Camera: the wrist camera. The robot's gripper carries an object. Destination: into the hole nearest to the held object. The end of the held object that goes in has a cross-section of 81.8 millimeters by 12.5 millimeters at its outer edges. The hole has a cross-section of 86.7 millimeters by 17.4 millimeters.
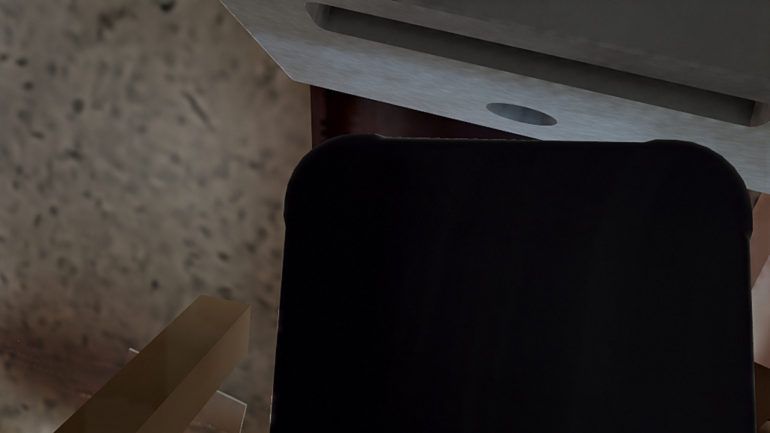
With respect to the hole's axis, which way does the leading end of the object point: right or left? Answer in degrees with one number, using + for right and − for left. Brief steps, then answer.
Leading end at (512,141)
50 mm back along its center line: (504,420)
If it were straight, that would be at (443,407)
The difference has a component of 62.1 px right
At about 5.76 px/mm, that's 62.1 / 5.76 = 10.8 mm
Its tail end leans asin(10.8 / 50) = 12° that way, so its leading end points left
So: -12

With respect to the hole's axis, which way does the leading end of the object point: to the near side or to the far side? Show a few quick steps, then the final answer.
If it were straight, the object would be seen about 80° from end-on
It's seen about 73° from end-on
Its tail end leans 80 - 73 = 7° to the near side, so its leading end points to the far side
So: far side

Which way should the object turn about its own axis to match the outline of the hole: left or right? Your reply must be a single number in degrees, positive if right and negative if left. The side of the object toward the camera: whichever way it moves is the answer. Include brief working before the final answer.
Across its leading end, its midline runs from (331,137) to (702,145)
Matched to the hole, that would run from (331,136) to (702,145)
So it's rolled about 0°
So: 0
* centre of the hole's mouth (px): (531,64)
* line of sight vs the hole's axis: 74 degrees
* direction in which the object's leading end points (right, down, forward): [0.06, -0.98, 0.20]
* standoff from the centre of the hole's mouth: 14.6 mm
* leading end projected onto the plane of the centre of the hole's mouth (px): (532,65)
